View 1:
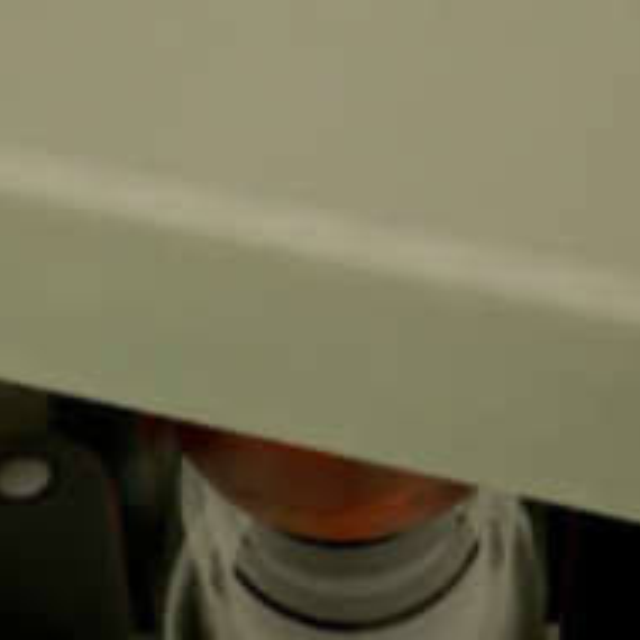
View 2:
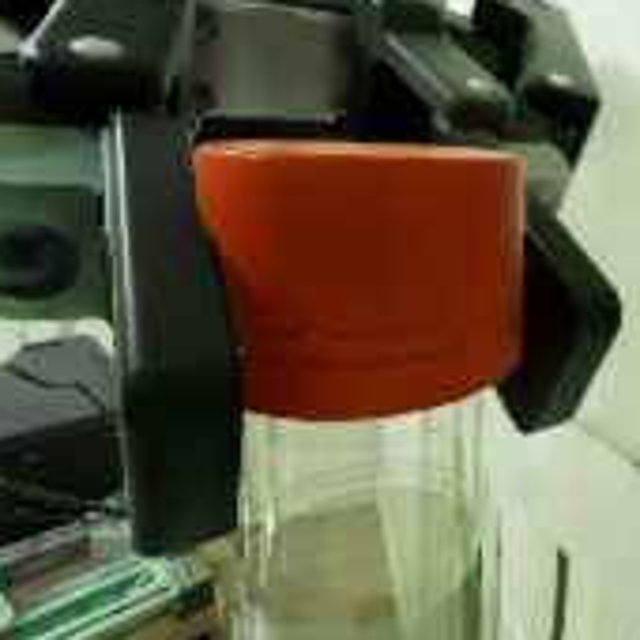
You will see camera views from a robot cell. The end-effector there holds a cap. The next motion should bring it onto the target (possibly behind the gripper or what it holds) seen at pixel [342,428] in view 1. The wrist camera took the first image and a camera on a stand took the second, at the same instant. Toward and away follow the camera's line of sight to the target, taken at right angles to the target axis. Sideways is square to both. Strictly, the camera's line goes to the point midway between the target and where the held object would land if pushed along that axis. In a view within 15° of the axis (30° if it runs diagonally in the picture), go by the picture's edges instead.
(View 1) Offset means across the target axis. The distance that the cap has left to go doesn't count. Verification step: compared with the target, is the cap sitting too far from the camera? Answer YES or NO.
YES
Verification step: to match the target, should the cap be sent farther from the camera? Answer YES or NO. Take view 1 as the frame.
NO
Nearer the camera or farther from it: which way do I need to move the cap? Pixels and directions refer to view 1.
Nearer the camera.
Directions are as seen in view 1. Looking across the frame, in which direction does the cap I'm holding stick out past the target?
To the right.
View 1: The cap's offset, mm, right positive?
0.7 mm
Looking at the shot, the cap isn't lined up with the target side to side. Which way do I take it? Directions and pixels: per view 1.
Left
